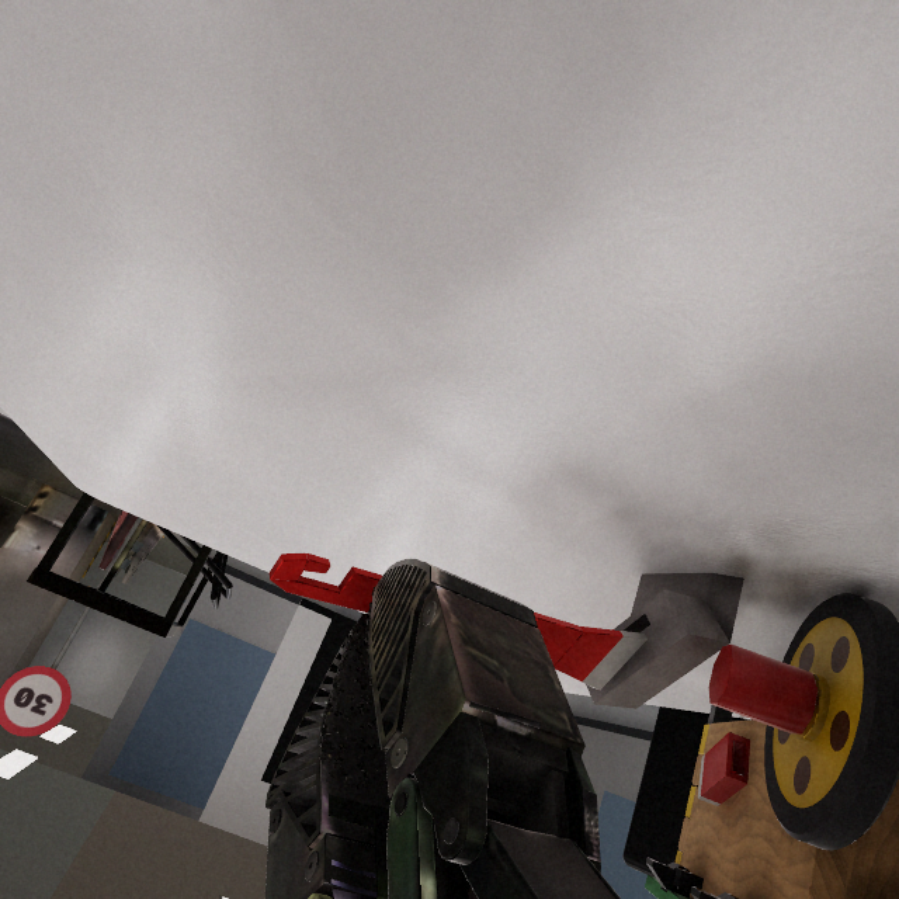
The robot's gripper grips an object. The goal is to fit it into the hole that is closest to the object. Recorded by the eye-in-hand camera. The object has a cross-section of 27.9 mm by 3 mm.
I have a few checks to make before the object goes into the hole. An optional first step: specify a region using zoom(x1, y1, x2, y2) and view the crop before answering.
zoom(500, 550, 690, 740)
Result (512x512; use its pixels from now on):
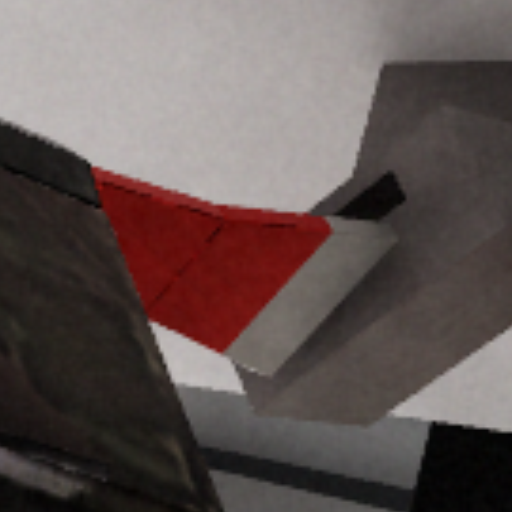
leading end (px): (328, 301)
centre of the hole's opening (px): (322, 243)
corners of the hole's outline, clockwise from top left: (243, 285), (391, 169), (407, 199), (256, 314)
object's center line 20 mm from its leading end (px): (230, 274)
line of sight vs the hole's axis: 38 degrees
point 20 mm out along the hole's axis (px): (226, 224)
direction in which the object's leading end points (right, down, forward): [0.77, 0.34, 0.54]
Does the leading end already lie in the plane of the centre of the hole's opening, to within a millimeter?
yes
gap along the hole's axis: 1 mm
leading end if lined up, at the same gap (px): (317, 242)
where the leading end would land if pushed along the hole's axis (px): (333, 302)
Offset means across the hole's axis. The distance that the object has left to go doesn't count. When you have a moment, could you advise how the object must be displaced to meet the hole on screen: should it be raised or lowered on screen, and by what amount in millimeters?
Raised, 7 mm
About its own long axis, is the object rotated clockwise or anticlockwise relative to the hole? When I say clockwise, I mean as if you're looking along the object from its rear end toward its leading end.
anticlockwise
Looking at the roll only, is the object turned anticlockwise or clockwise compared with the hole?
anticlockwise
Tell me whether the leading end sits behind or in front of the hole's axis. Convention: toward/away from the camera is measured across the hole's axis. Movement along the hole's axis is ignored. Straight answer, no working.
in front
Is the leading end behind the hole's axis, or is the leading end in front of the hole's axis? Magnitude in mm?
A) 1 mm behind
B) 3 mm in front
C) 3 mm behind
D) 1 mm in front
B
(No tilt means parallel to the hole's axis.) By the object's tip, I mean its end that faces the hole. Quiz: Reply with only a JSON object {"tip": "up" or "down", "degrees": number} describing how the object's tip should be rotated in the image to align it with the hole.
{"tip": "up", "degrees": 4}
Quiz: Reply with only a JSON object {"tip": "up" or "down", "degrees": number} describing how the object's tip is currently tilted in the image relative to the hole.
{"tip": "down", "degrees": 4}
